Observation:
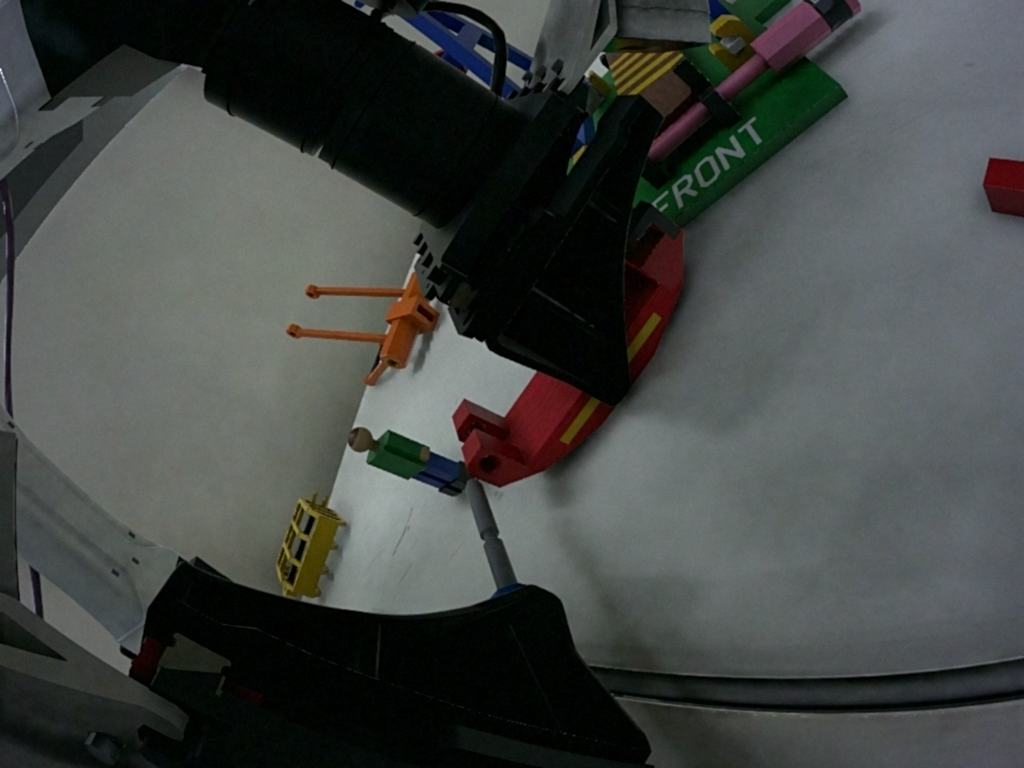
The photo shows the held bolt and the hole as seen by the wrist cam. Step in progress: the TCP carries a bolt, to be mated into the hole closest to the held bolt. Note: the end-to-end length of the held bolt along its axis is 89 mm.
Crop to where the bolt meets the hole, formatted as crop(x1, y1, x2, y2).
crop(390, 420, 530, 560)
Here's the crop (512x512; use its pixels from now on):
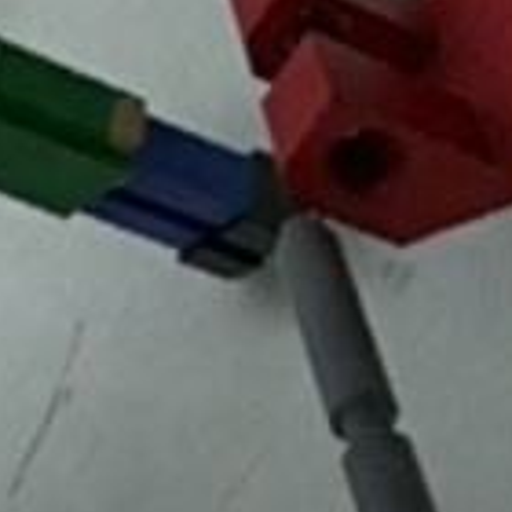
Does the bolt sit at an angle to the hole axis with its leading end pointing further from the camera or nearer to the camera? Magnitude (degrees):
0 degrees
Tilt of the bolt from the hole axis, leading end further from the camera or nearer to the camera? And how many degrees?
0 degrees
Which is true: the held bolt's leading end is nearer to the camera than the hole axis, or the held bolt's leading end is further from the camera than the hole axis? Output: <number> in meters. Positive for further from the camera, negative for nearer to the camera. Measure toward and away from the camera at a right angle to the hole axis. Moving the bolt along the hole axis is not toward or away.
0.0057
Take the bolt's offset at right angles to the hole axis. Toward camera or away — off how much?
5.7 mm away from the camera.
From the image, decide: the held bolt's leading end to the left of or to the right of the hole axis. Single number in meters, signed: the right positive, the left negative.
-0.0100
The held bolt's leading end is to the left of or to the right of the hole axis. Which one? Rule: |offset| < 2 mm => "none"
Left
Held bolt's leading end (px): (301, 229)
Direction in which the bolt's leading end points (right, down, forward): [-0.26, -0.45, 0.86]
